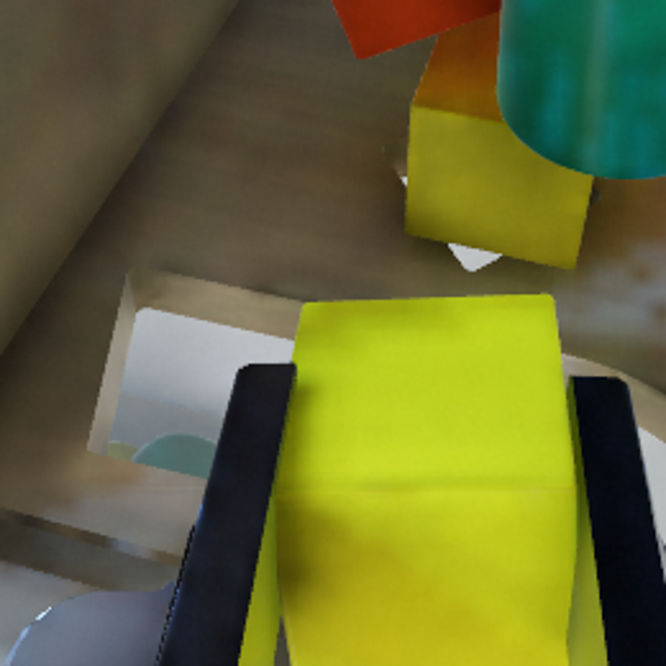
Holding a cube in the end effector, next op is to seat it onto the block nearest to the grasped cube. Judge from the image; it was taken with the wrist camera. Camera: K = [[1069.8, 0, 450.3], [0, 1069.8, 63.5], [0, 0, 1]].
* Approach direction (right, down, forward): [0.23, -0.61, 0.76]
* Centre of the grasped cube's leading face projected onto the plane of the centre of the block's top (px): [497, 168]
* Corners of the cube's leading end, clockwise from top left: [301, 299], [553, 290], [556, 477], [327, 483]

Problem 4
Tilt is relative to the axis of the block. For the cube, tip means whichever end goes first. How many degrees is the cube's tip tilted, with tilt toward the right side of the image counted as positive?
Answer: -10°

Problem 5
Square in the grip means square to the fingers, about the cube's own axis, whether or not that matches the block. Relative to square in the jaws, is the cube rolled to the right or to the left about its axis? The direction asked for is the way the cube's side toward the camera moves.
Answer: Left
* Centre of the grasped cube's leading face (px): [434, 392]
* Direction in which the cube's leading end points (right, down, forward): [0.01, -0.43, 0.90]

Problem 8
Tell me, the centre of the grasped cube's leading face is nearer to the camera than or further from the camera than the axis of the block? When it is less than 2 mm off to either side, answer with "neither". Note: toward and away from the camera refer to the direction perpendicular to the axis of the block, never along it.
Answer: Nearer

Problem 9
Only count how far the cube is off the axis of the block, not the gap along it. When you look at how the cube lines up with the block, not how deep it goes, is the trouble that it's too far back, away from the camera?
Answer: No

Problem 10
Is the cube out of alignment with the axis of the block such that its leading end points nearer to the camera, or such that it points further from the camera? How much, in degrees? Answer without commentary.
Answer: 16 deg further

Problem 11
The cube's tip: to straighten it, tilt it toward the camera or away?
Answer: Toward, by 16°.

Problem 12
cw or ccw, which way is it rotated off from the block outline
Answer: ccw
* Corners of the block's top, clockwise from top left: [408, 104], [601, 143], [575, 273], [402, 236]
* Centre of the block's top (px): [495, 192]
